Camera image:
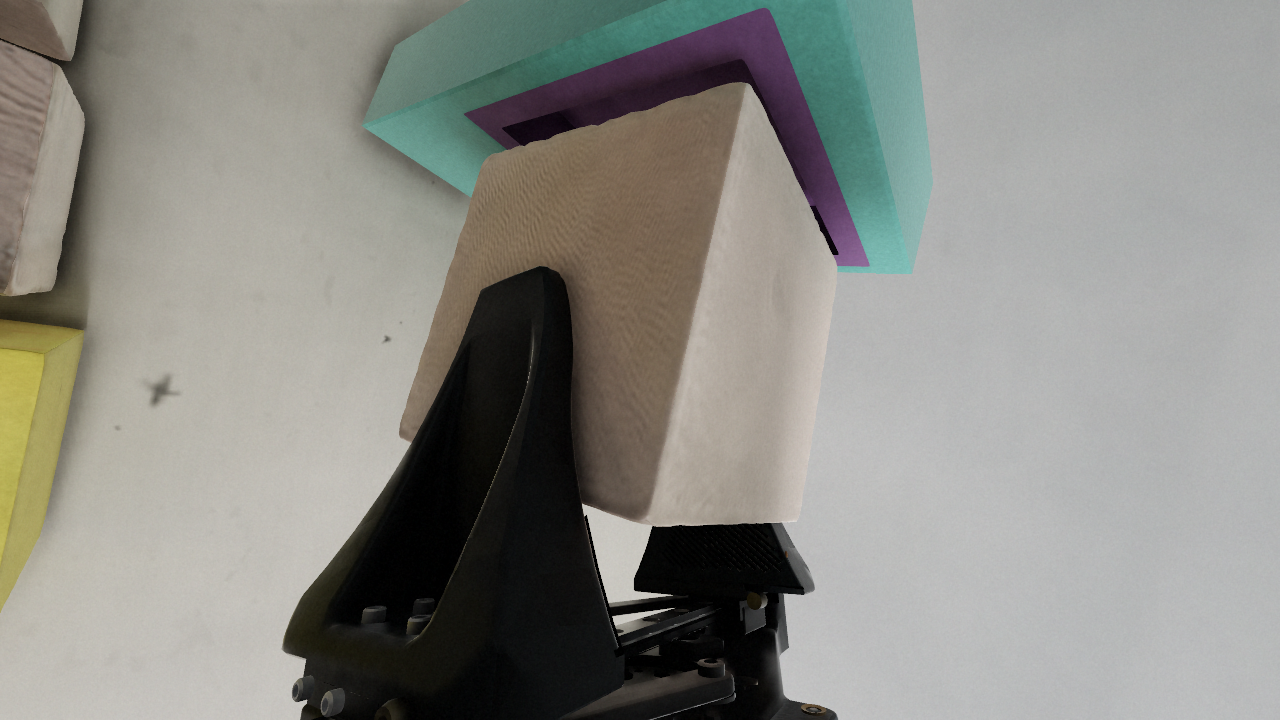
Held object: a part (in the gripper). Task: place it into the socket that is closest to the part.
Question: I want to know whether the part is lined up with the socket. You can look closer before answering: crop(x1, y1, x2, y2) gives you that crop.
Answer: crop(390, 0, 1030, 640)
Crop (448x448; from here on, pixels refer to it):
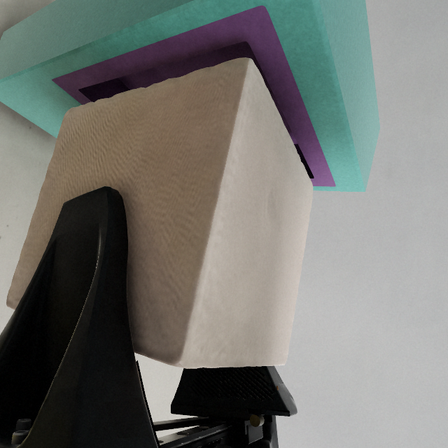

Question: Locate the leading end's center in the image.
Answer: (198, 149)

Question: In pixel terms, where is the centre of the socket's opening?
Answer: (201, 135)

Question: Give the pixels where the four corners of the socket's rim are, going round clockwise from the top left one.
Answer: (76, 88), (247, 40), (315, 178), (181, 177)

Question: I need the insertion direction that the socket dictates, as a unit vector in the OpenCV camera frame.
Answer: [0.29, -0.95, 0.13]

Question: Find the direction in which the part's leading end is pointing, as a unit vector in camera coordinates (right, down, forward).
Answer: [0.22, -0.96, 0.18]

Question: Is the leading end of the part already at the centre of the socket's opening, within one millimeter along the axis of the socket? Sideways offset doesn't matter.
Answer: No

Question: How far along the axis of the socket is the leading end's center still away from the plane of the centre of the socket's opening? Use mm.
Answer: 9.4 mm

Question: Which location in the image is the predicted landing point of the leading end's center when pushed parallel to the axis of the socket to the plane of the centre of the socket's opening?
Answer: (204, 129)

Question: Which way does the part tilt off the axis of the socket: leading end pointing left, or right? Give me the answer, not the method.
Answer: Left

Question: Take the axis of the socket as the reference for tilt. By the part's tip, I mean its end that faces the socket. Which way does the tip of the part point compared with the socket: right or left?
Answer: Left

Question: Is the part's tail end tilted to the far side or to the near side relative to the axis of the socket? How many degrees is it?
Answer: Near side, 3°

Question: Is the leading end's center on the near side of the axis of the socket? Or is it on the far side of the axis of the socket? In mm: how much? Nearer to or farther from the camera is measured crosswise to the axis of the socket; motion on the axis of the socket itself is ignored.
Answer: Near side, 5.9 mm

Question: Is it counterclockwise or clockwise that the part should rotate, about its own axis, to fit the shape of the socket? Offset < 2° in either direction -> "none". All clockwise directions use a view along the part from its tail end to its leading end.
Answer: none

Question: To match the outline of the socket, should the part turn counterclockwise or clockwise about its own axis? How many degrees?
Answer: Counterclockwise, 1°

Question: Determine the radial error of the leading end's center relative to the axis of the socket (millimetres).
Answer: 6.0 mm
